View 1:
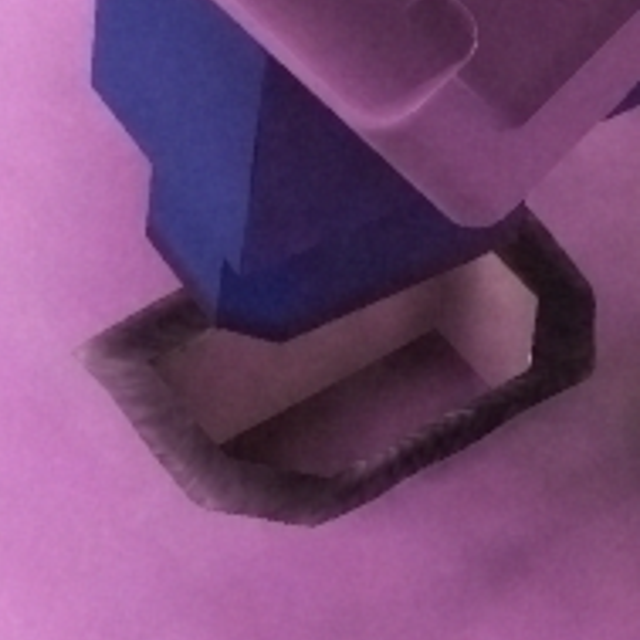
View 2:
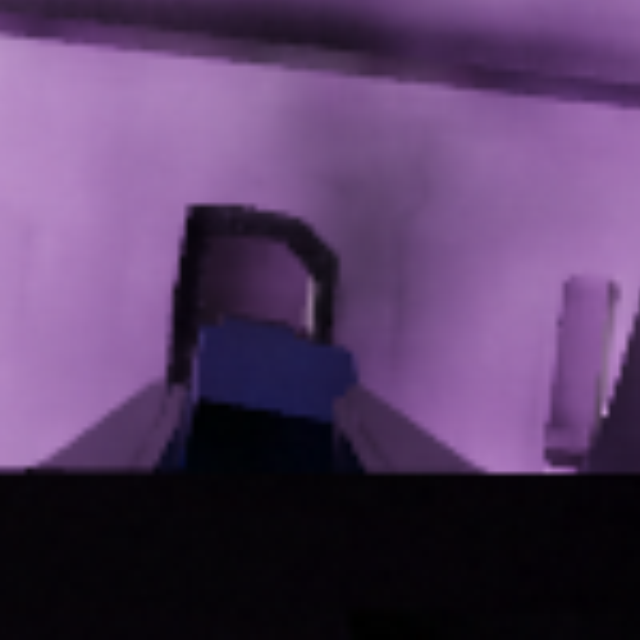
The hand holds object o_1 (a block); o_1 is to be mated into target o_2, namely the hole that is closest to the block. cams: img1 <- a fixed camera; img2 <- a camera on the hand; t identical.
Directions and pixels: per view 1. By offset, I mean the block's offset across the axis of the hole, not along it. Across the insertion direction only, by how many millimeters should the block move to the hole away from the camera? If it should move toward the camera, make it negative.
+1.5 mm
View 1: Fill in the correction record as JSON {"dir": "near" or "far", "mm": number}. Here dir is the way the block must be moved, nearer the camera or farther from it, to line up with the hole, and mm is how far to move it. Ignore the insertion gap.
{"dir": "far", "mm": 1.5}
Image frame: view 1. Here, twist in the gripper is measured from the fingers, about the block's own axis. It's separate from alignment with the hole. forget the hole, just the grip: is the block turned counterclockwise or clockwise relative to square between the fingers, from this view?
clockwise
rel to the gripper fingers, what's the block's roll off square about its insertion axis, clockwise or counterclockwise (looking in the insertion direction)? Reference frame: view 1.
clockwise
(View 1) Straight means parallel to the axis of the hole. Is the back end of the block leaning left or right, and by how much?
Right, 2°
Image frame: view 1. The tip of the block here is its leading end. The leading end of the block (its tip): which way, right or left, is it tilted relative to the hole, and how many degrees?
Left, 2°
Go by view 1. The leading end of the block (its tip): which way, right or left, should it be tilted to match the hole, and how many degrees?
Right, 2°
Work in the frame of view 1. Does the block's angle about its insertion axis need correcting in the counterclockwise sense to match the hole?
Yes.
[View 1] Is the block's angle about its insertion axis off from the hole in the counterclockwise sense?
No.
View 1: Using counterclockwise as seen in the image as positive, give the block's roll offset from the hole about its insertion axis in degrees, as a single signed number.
-4
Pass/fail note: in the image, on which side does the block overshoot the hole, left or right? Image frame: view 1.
Left
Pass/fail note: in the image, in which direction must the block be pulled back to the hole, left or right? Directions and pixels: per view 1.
Right
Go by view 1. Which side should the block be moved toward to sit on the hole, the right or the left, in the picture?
right
